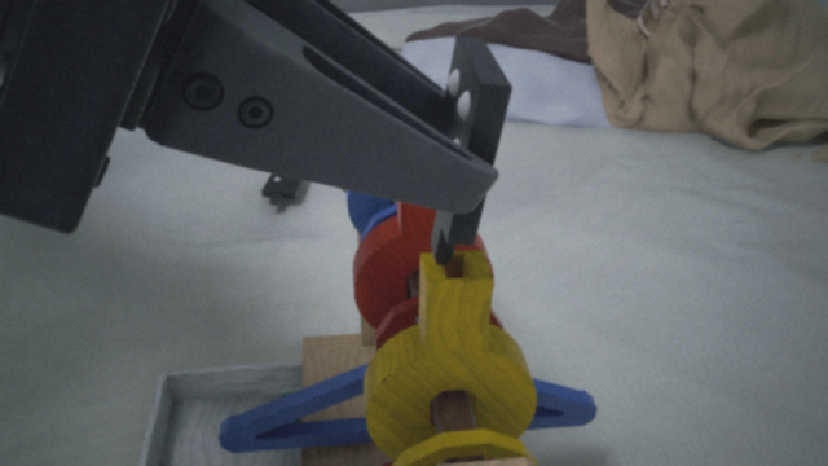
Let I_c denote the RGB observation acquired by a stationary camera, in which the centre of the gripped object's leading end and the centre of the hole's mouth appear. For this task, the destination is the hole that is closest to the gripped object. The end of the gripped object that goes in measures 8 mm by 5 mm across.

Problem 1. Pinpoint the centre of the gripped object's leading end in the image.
(439, 259)
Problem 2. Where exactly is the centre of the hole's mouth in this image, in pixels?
(456, 265)
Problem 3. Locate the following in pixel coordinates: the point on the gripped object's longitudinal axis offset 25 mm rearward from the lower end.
(456, 179)
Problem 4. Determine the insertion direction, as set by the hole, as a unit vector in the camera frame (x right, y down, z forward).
[-0.01, 0.83, 0.56]
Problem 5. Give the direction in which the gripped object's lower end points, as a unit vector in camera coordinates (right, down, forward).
[-0.15, 0.82, 0.55]
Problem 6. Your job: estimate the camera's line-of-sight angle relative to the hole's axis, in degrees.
54
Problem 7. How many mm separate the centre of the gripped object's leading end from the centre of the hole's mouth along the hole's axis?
1.2 mm
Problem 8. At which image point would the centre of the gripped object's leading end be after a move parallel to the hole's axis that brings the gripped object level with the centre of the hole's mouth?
(439, 262)
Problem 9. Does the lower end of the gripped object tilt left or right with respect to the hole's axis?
left
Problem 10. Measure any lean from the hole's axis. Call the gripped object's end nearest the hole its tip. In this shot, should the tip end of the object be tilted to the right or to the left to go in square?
It should be tilted to the right.
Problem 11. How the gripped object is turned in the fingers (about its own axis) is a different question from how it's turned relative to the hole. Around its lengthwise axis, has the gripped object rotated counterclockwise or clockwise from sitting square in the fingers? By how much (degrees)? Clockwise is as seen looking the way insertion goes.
0°
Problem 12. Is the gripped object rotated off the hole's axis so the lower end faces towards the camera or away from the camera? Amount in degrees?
1° towards
